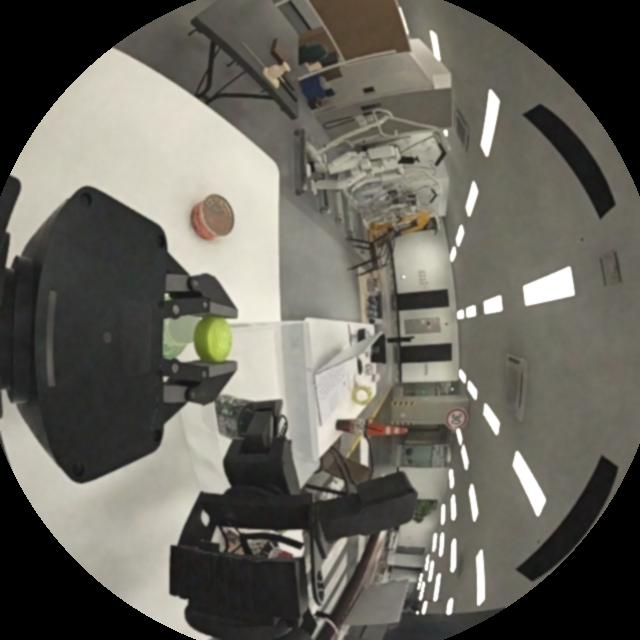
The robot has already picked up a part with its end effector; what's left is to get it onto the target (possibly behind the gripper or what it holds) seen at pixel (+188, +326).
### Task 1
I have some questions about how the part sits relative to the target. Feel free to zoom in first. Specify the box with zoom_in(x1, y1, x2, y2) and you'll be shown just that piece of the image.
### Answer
zoom_in(140, 260, 270, 390)
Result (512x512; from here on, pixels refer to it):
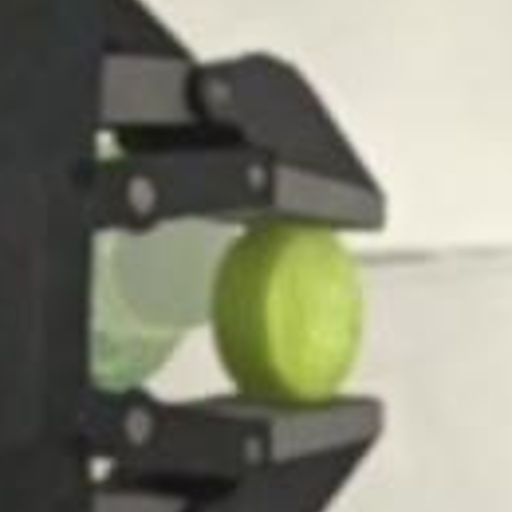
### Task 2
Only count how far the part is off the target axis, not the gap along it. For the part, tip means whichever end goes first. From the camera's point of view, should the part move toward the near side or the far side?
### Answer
Toward the far side.
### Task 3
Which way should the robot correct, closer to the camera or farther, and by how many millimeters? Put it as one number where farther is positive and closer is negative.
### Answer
+2.6 mm
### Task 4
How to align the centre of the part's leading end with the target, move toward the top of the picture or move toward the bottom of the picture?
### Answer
Up
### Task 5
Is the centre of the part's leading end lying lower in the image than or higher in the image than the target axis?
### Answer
Lower
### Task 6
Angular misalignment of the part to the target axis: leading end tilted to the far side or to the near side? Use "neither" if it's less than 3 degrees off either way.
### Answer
Near side
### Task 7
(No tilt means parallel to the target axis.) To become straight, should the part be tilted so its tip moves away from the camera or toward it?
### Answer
It should be tilted so its tip moves away from the camera.
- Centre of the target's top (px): [191, 260]
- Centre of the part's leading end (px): [267, 312]
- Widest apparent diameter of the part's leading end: 181 px
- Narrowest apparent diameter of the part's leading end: 107 px
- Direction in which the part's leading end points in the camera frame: [-0.98, 0.02, 0.19]
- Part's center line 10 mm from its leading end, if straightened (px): [304, 310]
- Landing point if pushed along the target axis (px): [184, 314]
